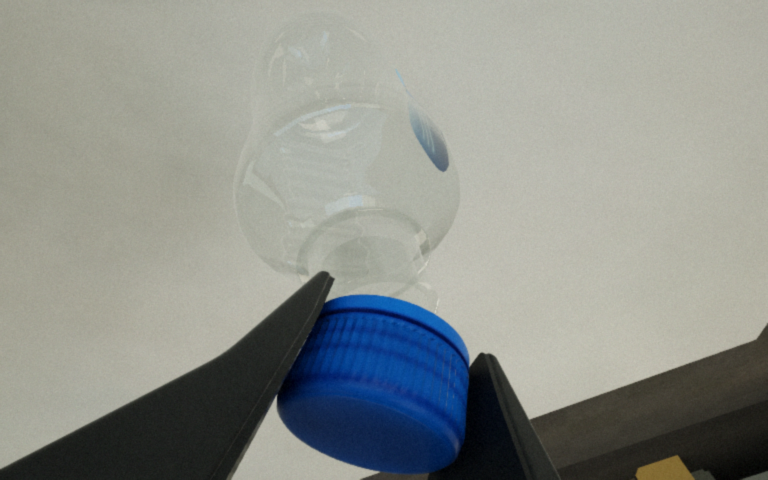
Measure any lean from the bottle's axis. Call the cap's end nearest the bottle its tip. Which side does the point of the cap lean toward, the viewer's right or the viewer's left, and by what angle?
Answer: The viewer's right, 23°
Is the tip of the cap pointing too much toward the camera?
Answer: No
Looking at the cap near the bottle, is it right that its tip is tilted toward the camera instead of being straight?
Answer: No
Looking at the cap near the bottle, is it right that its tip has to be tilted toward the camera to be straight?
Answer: Yes
